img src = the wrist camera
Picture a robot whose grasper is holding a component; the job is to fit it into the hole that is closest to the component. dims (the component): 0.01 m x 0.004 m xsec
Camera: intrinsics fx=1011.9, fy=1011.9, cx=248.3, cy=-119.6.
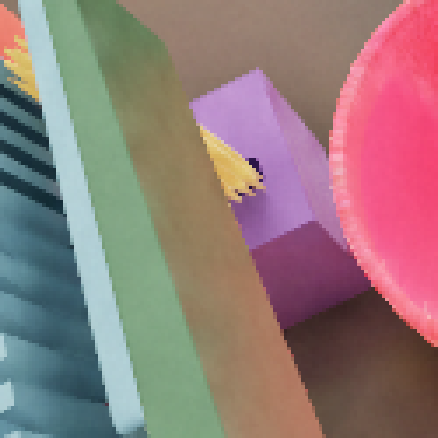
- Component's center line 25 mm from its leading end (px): (167, 145)
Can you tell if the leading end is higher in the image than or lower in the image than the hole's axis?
Lower
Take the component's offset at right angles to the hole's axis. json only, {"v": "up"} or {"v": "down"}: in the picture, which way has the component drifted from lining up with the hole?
{"v": "down"}
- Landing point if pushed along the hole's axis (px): (249, 203)
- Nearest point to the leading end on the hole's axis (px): (222, 177)
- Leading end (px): (241, 196)
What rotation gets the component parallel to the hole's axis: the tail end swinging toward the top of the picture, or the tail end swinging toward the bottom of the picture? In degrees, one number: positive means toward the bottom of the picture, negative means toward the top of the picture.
-2.5
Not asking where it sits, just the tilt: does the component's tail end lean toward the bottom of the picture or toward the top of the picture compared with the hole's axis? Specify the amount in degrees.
2.5° down
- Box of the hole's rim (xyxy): [194, 154, 266, 214]
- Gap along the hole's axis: 3.4 mm
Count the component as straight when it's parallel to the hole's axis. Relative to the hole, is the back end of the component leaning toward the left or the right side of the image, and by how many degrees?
Toward the left side, 3.4 degrees
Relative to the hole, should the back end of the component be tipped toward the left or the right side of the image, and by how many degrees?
Toward the right side, 3.4 degrees
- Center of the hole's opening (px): (230, 184)
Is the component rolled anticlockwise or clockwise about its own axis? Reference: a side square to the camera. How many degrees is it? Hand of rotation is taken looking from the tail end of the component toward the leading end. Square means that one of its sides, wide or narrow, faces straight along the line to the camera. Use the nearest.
32.4° clockwise
